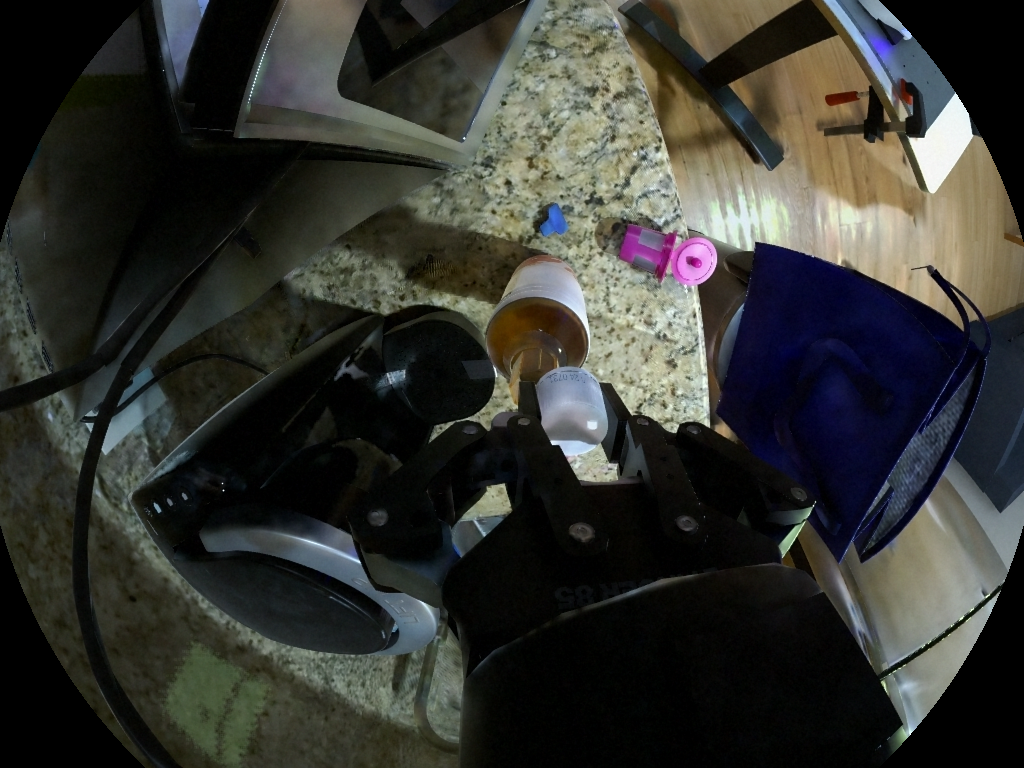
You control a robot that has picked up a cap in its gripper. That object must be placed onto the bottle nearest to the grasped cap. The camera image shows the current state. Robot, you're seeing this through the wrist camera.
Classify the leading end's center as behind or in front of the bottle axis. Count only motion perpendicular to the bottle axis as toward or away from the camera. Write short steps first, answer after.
Leading end at (567, 394), bottle at (535, 391)
Gap along the axis ≈ 10.0 mm
Pushed straight on, it lands at (567, 383)
Its miss has a component of 8.7 px toward the viewer
Scale that way ≈ 1.8 px/mm
Offset = 8.7 / 1.8 = 4.8 mm
Answer: in front
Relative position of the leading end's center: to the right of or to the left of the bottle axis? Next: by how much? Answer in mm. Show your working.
Leading end at (567, 394), bottle at (535, 391)
Gap along the axis ≈ 10.0 mm
Pushed straight on, it lands at (567, 383)
Its miss has a component of 31.8 px to the right
Scale that way ≈ 2.08 px/mm
Offset = 31.8 / 2.08 = 15.3 mm
Answer: 15.3 mm right
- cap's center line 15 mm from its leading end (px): (569, 416)
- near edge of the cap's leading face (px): (569, 366)
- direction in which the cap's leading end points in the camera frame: [0.06, -0.58, 0.81]
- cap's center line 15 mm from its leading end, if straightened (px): (568, 413)
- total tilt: 6 degrees
